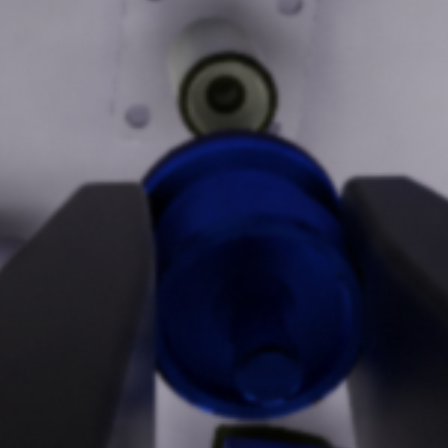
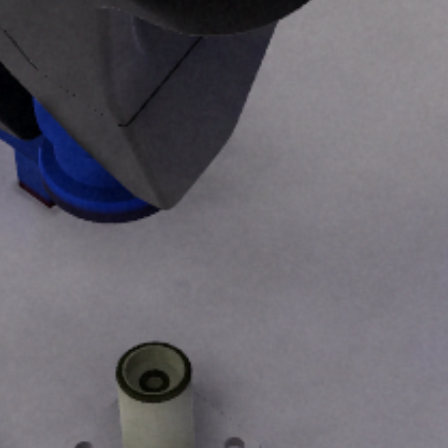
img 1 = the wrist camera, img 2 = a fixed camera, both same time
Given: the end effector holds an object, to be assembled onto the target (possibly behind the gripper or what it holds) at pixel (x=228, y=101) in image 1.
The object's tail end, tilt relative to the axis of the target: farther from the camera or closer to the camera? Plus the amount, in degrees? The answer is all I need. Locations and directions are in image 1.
farther, 3 degrees
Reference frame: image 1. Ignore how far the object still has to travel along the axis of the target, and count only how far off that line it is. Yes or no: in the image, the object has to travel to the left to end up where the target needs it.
No
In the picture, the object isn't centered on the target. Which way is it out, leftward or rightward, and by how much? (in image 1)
Leftward, 2 mm
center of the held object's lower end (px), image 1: (233, 226)
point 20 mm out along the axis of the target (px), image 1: (251, 171)
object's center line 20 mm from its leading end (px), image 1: (266, 358)
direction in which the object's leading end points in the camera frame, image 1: [0.01, -0.33, 0.94]
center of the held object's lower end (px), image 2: (116, 171)
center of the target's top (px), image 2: (153, 369)
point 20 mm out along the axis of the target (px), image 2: (144, 249)
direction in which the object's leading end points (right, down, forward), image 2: [0.16, 0.56, 0.81]
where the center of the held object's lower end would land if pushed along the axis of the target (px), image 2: (133, 364)
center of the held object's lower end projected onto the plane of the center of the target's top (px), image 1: (201, 109)
